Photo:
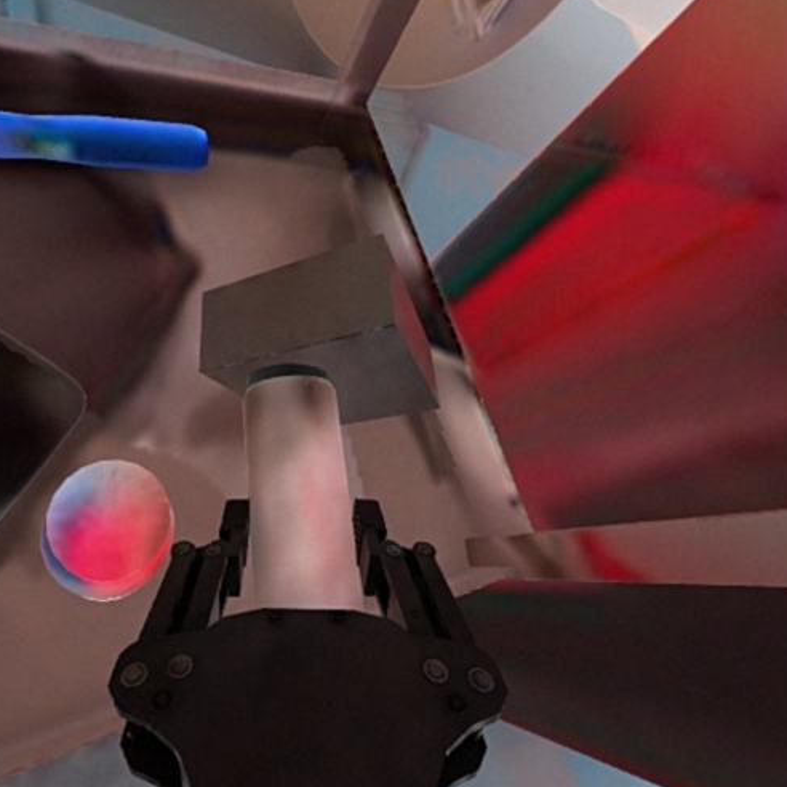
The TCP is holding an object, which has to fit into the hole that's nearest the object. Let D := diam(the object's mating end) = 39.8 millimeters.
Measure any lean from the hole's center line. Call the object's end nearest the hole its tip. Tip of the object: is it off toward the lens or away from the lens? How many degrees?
Toward the lens, 4.6°
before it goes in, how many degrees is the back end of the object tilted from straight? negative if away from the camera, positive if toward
-4.6°
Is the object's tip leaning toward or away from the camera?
It's leaning toward the camera.
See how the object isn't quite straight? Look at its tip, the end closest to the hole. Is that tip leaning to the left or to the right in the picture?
Left
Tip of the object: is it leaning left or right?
Left.
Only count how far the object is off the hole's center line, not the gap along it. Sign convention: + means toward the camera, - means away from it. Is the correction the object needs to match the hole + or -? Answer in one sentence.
The correction is -.
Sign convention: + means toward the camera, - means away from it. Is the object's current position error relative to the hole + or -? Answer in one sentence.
The error is +.
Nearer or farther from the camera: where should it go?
farther
